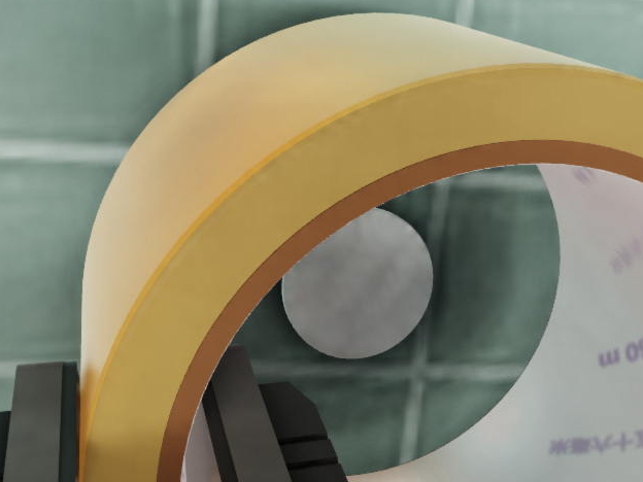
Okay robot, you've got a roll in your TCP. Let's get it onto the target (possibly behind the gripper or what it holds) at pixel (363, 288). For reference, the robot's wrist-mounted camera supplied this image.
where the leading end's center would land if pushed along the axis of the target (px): [353, 277]
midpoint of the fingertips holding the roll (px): [138, 454]
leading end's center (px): [365, 289]
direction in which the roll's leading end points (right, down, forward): [-0.24, -0.28, 0.93]
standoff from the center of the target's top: 7.1 mm
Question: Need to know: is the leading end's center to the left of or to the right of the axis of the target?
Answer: left
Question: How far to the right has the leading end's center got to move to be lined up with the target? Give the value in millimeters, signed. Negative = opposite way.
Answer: 2.0
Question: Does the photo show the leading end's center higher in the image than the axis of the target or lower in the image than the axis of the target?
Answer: higher
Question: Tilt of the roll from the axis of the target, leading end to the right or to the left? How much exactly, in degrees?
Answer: 1° right
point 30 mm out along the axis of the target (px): [424, 348]
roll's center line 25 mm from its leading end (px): [414, 355]
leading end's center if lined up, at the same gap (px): [376, 300]
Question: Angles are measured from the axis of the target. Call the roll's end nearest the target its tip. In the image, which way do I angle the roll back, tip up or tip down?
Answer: Tip down
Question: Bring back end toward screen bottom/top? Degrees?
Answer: Toward screen top, 5°
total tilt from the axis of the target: 5°
